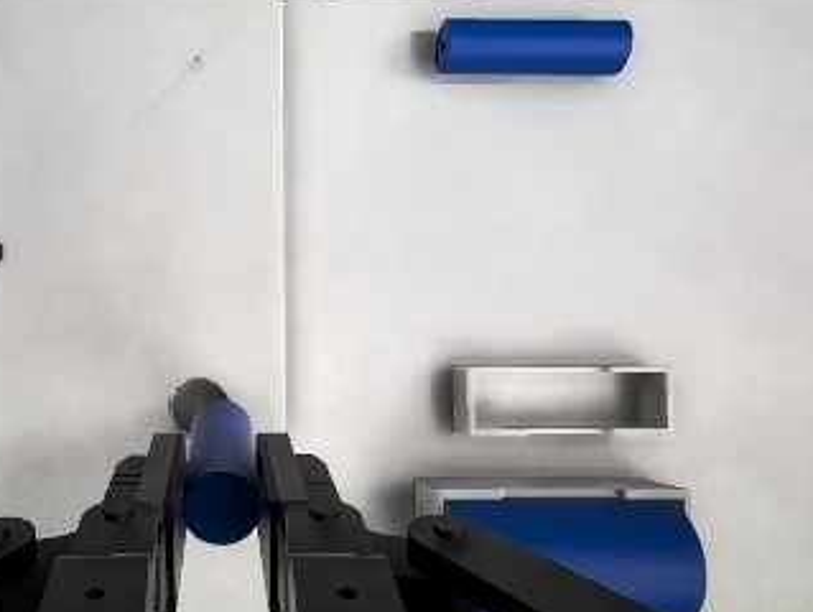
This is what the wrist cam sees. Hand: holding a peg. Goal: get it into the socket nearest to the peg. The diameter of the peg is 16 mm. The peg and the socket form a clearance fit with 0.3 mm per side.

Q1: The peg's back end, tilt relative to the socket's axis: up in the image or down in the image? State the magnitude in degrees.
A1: Down, 15°

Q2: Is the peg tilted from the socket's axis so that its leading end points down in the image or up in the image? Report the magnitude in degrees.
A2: Up, 15°

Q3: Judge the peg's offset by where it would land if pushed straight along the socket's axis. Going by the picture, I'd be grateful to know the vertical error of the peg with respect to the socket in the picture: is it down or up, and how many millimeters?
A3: Down, 4.9 mm

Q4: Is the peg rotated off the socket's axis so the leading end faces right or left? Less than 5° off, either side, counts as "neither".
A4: neither

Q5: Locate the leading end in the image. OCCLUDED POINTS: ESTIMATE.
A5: (222, 428)

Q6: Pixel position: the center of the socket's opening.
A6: (198, 409)

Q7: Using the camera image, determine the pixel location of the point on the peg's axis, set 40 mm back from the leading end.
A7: (221, 491)

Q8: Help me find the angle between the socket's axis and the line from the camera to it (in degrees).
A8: 4°

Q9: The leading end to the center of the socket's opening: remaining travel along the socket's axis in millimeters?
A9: Can't tell exactly when looking along the axis: roughly 0 to 17 mm. A side view would help.

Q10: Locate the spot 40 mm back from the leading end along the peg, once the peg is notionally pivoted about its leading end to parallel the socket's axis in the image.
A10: (220, 443)

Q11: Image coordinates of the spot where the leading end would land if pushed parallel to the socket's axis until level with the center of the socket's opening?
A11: (222, 427)
